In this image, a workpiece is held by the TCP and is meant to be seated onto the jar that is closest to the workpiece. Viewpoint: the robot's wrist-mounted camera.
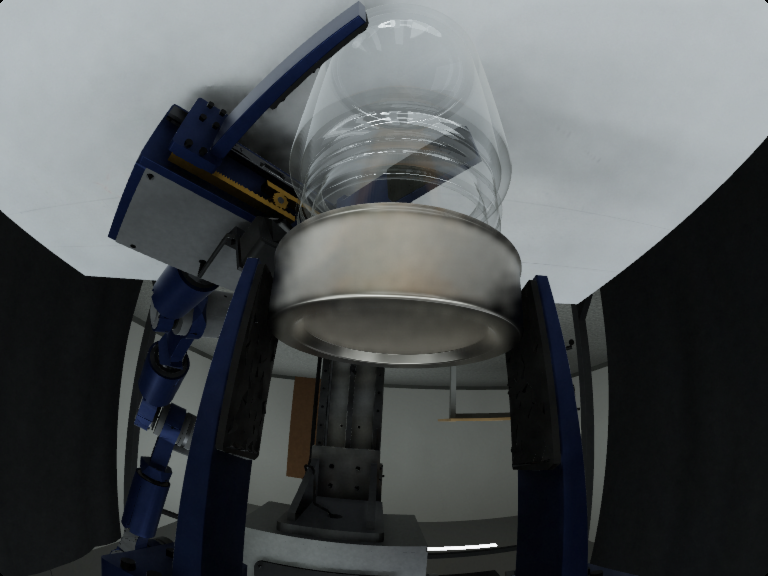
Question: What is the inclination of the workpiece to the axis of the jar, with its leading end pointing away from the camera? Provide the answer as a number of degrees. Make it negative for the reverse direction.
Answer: 1.1
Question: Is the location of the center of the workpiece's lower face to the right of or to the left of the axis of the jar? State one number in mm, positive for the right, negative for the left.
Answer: 0.3
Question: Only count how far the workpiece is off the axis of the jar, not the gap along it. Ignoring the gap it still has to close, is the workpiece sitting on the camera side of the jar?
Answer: No
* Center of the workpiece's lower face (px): (397, 278)
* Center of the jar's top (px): (397, 242)
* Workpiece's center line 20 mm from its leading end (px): (394, 343)
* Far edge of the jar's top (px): (396, 284)
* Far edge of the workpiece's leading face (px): (395, 318)
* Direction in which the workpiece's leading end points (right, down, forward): [0.06, -0.91, 0.41]
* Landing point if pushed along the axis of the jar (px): (398, 252)
